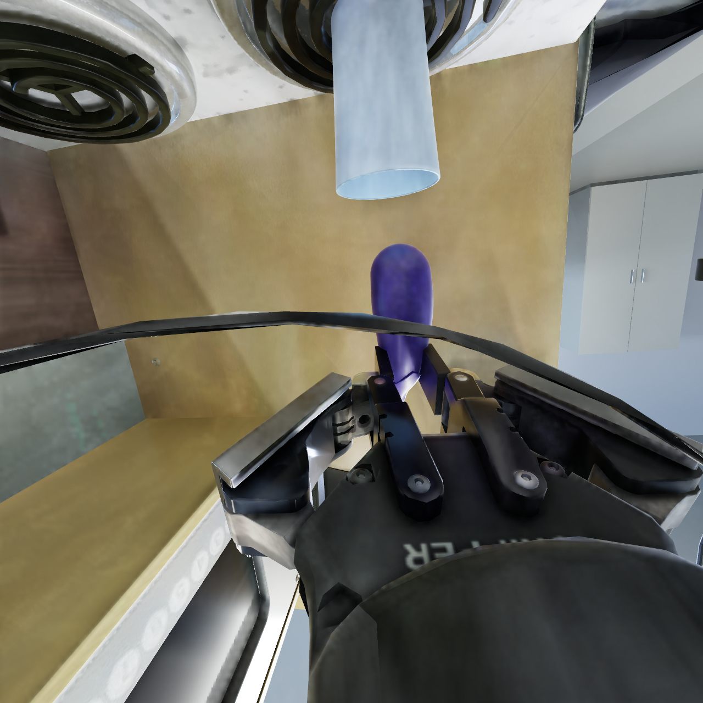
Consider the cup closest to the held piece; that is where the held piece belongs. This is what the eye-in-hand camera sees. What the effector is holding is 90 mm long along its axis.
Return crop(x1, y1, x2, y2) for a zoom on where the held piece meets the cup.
crop(200, 70, 580, 450)
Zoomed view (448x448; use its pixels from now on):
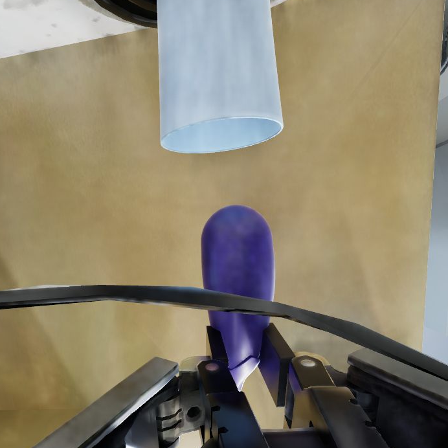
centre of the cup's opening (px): (220,137)
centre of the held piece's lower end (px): (233,204)
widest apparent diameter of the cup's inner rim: 118 px
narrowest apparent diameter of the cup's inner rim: 30 px
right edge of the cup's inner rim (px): (280,129)
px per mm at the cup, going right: 2.5
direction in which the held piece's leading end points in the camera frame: [-0.10, -0.95, -0.31]
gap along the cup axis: 26 mm
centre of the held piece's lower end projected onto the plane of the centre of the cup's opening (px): (229,136)
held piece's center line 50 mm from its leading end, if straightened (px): (240,322)
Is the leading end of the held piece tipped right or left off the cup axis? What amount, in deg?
0°
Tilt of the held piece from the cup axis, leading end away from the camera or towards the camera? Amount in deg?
towards, 4°
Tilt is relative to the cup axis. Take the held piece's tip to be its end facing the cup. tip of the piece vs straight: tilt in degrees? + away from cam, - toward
-4°
